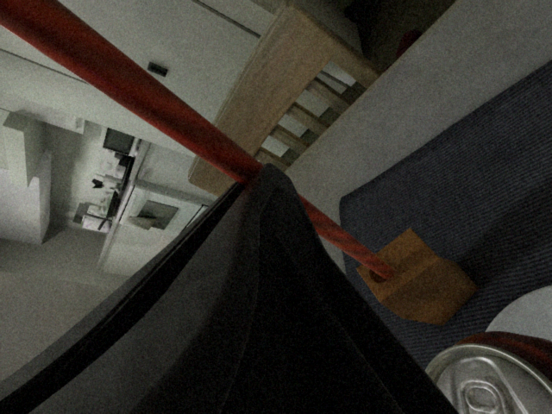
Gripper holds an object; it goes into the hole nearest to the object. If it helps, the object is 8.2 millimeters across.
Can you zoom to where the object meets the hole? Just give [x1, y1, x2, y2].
[350, 210, 450, 310]
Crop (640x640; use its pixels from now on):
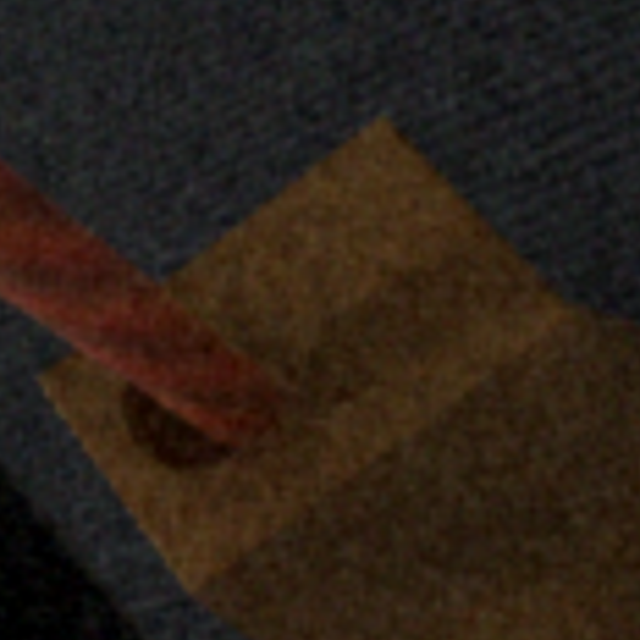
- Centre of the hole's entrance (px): [190, 402]
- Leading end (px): [239, 403]
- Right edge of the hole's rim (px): [259, 389]
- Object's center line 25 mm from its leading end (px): [165, 350]
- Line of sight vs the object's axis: 18 degrees
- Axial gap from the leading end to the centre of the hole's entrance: 2.8 mm
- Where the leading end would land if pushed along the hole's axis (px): [247, 412]
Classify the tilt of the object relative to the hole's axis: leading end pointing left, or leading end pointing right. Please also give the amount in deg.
1 degree left
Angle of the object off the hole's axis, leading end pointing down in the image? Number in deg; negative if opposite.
-6
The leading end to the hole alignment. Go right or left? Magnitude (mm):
5.5 mm left
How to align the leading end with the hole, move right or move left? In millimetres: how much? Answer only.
5.5 mm left
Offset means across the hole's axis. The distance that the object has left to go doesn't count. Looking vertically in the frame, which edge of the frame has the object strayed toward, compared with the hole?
The bottom edge
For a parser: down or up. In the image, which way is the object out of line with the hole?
down
